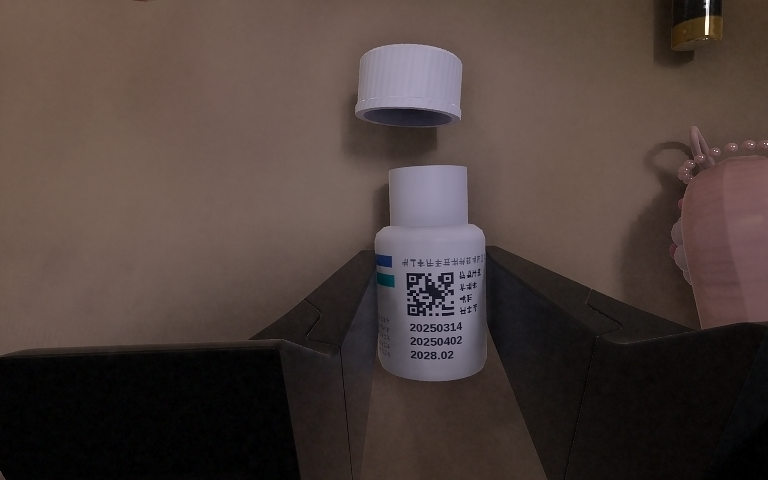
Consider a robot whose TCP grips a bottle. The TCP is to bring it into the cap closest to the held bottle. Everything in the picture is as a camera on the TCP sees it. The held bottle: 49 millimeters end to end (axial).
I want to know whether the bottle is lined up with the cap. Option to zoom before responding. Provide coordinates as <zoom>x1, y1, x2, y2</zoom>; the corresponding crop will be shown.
<zoom>190, 40, 620, 470</zoom>
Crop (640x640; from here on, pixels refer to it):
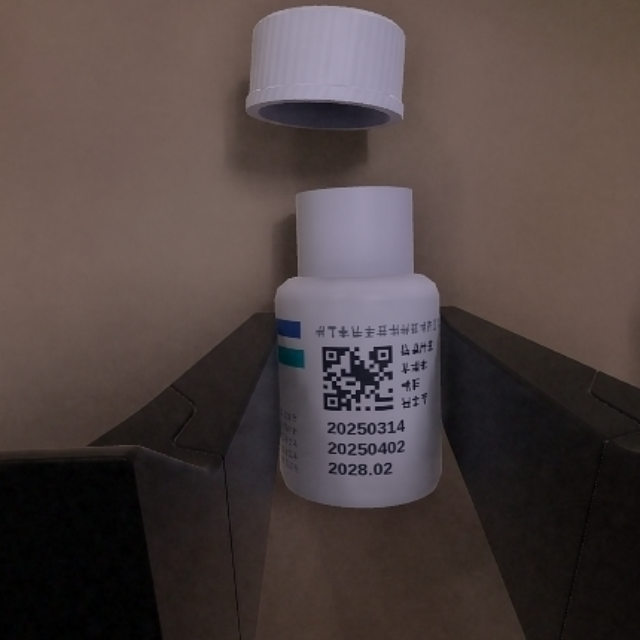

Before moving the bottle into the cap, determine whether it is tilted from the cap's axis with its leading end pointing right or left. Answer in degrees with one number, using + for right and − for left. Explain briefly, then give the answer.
Leading end at x=353, y=193
30 mm back along its center line: x=357, y=373
If it were straight, that would be at x=341, y=372
The difference has a component of 16.3 px right
At about 5.97 px/mm, that's 16.3 / 5.97 = 2.7 mm
Its rear end leans asin(2.7 / 30) = 5° that way, so its leading end points left
So: -5

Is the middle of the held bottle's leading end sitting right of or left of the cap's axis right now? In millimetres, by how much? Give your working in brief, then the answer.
Leading end at x=353, y=193, cap at x=323, y=116
Gap along the axis ≈ 11.5 mm
Pushed straight in, it lands at x=358, y=121
Its miss has a component of 34.6 px right
Scale that way ≈ 6.24 px/mm
Offset = 34.6 / 6.24 = 5.5 mm
So: 5.5 mm right

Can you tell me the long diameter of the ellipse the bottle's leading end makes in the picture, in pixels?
117

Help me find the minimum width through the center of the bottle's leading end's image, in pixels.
11

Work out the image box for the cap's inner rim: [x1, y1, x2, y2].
[257, 101, 390, 128]

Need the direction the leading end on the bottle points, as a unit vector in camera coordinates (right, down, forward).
[-0.03, -1.00, -0.07]

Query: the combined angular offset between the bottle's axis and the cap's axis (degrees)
5
